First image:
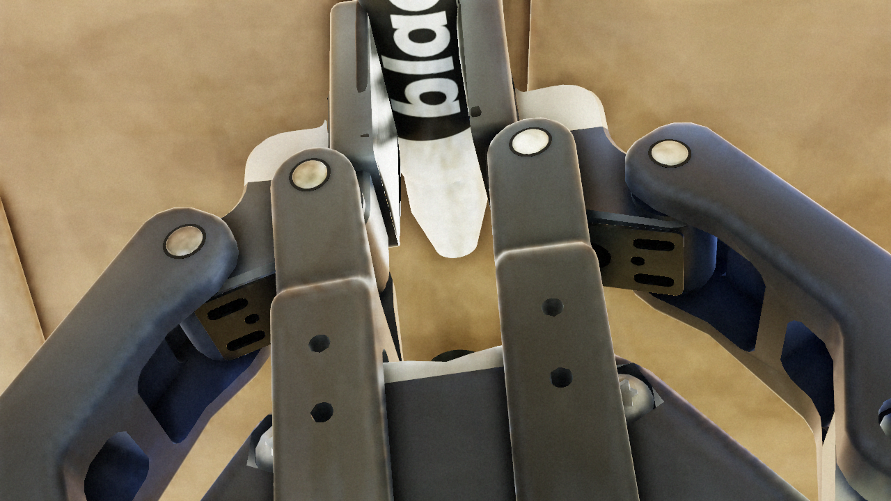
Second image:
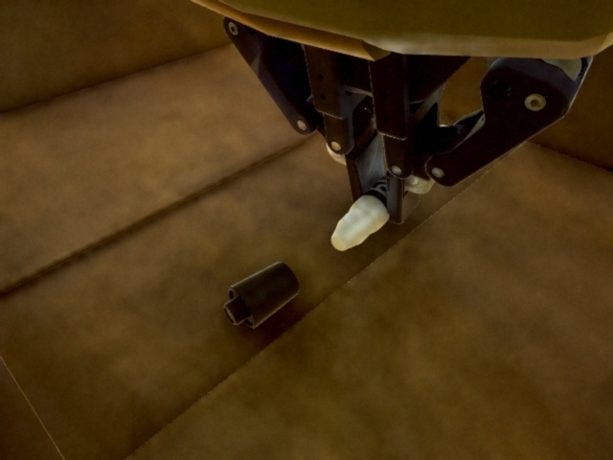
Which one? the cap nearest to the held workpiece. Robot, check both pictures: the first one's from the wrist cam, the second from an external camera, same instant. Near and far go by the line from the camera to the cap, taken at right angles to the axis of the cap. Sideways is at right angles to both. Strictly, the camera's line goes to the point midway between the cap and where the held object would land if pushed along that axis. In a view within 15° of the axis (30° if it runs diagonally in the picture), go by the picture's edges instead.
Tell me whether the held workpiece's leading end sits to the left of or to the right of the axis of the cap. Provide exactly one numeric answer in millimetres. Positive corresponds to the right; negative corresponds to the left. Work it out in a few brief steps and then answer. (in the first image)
Leading end at [456, 245], cap at [462, 373]
Gap along the axis ≈ 31.0 mm
Pushed straight in, it lands at [450, 367]
Its miss has a component of 12.0 px to the left
Scale that way ≈ 4.81 px/mm
Offset = 12.0 / 4.81 = 2.5 mm
=> -2.5
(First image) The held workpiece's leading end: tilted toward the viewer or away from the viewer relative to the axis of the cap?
away
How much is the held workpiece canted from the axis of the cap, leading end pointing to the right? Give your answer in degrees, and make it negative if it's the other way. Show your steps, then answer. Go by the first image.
Leading end at [456, 245]
30 mm back along its center line: [432, 107]
If it were straight, that would be at [463, 103]
The difference has a component of 30.7 px to the left
At about 5.74 px/mm, that's 30.7 / 5.74 = 5.3 mm
Its rear end leans asin(5.3 / 30) = 10° that way, so its leading end points to the right
=> 10
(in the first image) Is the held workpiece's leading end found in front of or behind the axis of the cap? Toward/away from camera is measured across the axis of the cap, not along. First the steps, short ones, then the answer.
The first image: leading end at [456, 245], cap at [462, 373]
The second image: leading end at [338, 243], cap at [287, 278]
Let g be the gap along the axis, d the offset away from the first image's camera, and s the offset to the right in the first image
s ≈ -2.5 mm
In the first image it looks 24.4 mm out along the axis: 0.74 g + 0.67 d + 0.01 s = 24.4
In the second image it looks 27.4 mm out along the axis: 0.92 g - 0.29 d + 0.25 s = 27.4
Solving: g = 31.1 mm, d = 2.1 mm
=> behind
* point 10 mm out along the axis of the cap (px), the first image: [464, 336]
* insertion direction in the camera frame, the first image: [-0.03, 0.82, 0.57]
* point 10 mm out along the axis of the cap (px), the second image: [306, 266]
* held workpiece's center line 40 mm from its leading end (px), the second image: [384, 198]
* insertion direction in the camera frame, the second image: [-0.76, 0.45, -0.48]
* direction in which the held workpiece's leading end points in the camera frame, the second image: [-0.62, 0.55, -0.56]
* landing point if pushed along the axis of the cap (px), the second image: [284, 278]
